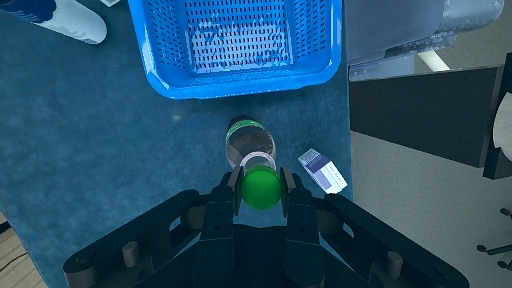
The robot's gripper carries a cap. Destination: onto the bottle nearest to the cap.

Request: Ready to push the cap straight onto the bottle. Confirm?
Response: No. Tilt the cap's rear end 5.7° right and 13.6° away from the camera, pivoting on its leading end. Move the cap 0.12 cm right and 0.27 cm toward the camera. Then guide it straight on.
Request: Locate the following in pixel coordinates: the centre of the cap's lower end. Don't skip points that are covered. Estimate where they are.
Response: (261, 183)
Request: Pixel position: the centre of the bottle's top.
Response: (260, 176)
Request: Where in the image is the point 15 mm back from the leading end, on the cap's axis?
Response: (261, 189)
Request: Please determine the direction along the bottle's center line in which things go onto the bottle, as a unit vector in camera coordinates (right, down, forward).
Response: [-0.13, -0.25, 0.96]
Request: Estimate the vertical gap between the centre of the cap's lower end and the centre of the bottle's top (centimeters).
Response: 0.70 cm
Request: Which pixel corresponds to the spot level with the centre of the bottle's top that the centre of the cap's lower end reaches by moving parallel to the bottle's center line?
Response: (260, 180)
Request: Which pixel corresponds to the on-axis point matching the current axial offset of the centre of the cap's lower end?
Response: (261, 180)
